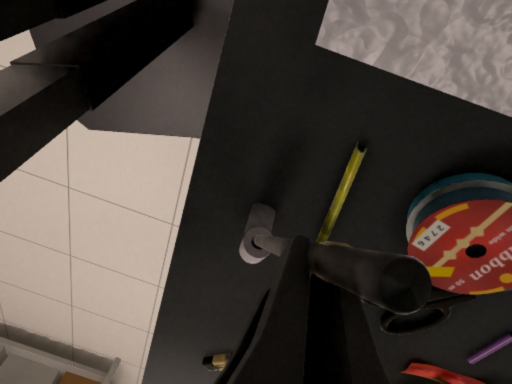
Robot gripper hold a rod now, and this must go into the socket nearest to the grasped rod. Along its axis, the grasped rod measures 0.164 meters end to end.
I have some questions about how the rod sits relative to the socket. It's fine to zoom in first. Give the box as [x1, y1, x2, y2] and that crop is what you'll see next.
[220, 180, 320, 280]
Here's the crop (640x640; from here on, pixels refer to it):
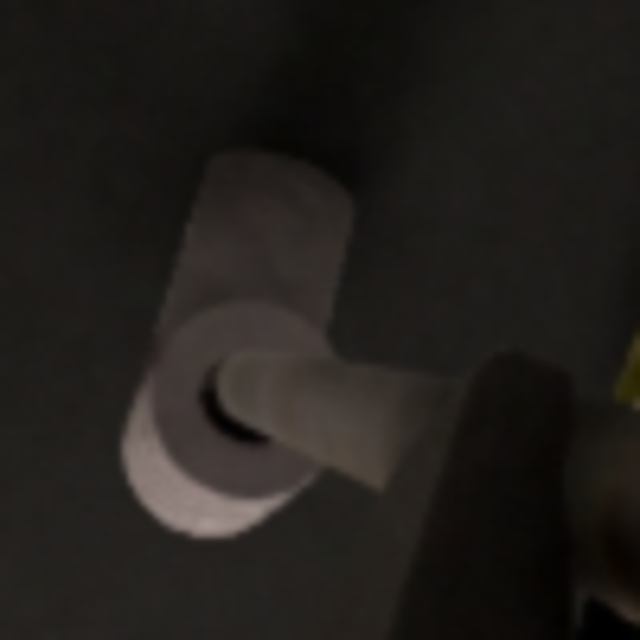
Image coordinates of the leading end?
(257, 388)
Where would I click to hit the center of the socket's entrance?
(249, 399)
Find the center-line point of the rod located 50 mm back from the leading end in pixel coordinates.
(348, 415)
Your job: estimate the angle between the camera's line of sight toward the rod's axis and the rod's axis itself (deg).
7°
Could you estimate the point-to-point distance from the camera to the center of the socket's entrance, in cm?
22.6 cm
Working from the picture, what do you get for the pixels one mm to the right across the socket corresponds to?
10.9
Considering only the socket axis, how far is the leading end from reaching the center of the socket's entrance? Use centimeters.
Can't tell exactly when looking along the axis: probably 0.00 to 1.90 cm. A side view would help.
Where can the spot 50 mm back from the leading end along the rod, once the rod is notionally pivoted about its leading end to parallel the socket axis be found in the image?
(341, 282)
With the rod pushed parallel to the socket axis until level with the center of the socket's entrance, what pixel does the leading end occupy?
(244, 404)
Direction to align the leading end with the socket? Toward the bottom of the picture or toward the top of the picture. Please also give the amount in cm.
up, 0.05 cm
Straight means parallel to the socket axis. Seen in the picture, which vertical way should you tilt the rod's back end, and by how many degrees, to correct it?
Up, 10°
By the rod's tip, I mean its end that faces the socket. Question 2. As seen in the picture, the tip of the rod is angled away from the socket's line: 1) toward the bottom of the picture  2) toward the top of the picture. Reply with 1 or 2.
2
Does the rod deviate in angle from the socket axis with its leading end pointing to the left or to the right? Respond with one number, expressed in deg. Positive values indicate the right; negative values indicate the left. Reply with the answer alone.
-1
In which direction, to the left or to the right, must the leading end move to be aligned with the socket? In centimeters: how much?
right, 0.04 cm
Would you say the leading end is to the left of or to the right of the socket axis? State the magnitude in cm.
left, 0.04 cm
